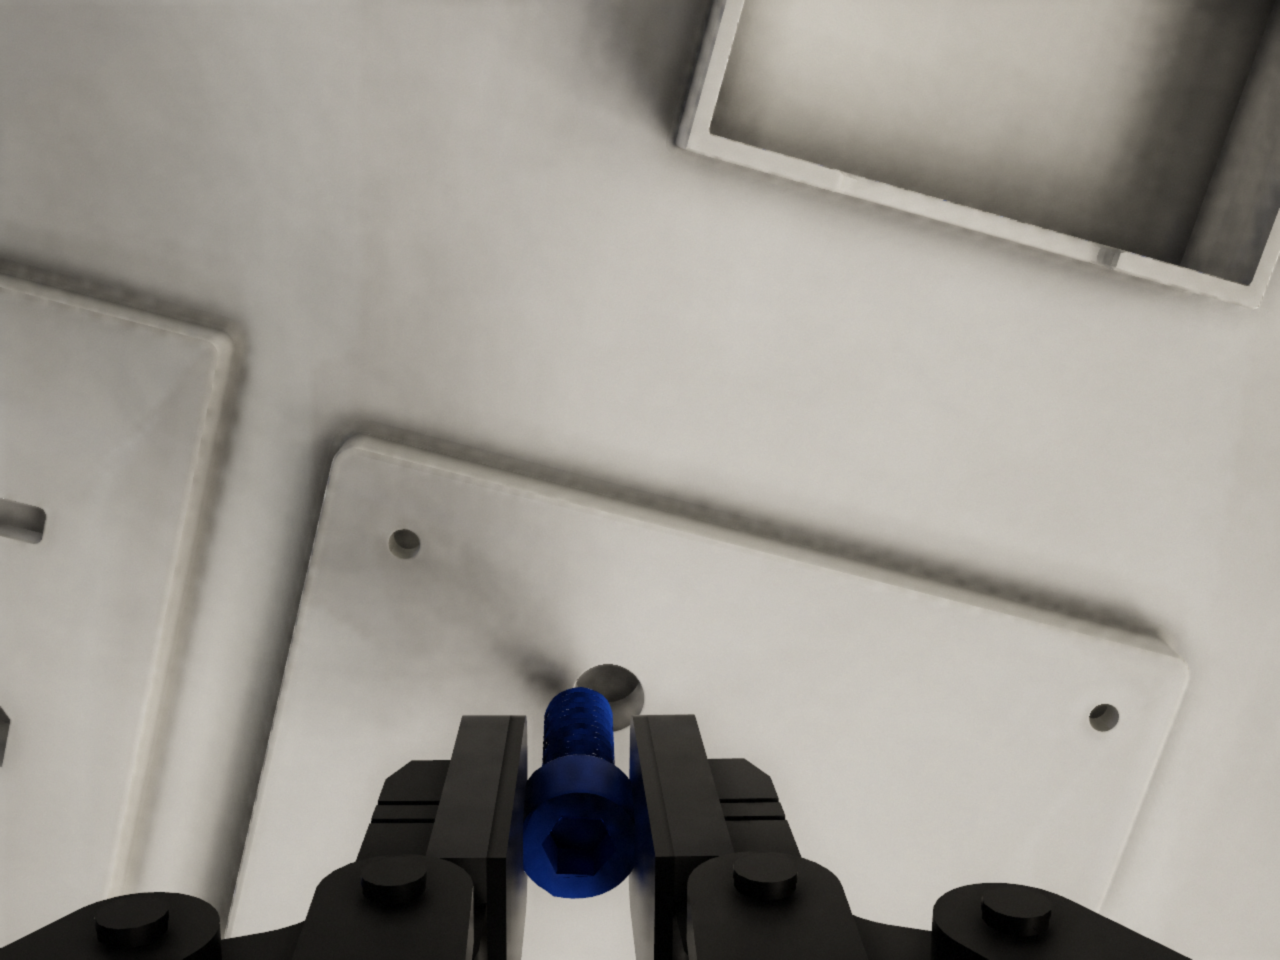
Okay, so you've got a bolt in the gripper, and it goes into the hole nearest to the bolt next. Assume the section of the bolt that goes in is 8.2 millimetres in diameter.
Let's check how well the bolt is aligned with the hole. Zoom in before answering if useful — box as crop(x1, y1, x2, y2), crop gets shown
crop(450, 640, 700, 890)
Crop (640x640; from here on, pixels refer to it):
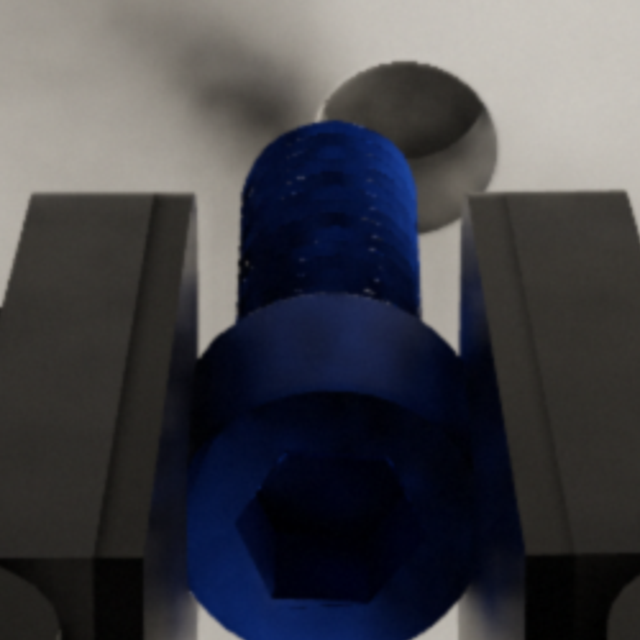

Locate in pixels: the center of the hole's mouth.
(403, 150)

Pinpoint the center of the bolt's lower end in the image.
(329, 196)

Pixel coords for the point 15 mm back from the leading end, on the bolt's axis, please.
(329, 359)

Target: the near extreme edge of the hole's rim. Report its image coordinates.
(405, 64)

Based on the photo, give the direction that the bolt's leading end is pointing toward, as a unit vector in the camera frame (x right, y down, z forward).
[-0.04, -0.32, 0.95]

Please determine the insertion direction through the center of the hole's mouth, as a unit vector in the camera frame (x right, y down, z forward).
[-0.03, -0.25, 0.97]

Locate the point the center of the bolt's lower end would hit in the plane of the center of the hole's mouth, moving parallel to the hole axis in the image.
(331, 150)

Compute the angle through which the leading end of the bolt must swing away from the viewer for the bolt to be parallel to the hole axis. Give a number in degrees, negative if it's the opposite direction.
4.2
